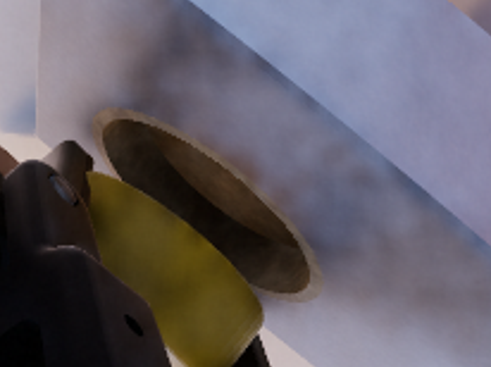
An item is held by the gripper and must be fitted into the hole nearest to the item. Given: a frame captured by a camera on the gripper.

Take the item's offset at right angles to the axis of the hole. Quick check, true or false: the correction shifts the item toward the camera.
True
